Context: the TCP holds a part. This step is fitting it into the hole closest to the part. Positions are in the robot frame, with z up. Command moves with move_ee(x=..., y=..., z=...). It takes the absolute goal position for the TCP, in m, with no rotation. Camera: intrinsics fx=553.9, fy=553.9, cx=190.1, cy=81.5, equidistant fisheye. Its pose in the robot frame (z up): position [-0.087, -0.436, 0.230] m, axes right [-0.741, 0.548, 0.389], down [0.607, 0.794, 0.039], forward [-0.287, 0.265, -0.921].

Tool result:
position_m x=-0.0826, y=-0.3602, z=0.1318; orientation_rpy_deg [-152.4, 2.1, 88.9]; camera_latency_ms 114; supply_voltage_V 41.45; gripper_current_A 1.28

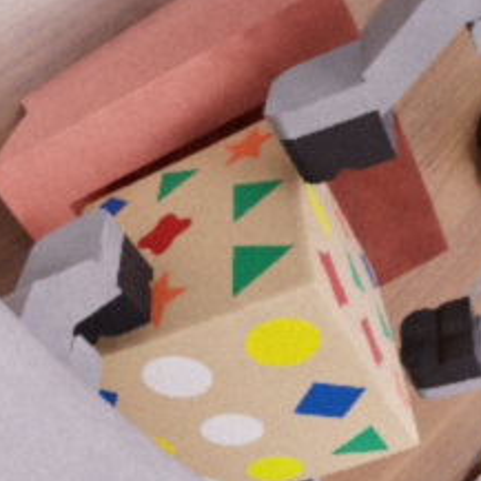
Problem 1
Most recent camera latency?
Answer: 114 ms
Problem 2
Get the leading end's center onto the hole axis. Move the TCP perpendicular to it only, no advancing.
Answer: move_ee(x=-0.0789, y=-0.3602, z=0.1300)
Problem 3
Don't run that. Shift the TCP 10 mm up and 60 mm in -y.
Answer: move_ee(x=-0.0826, y=-0.4202, z=0.1418)
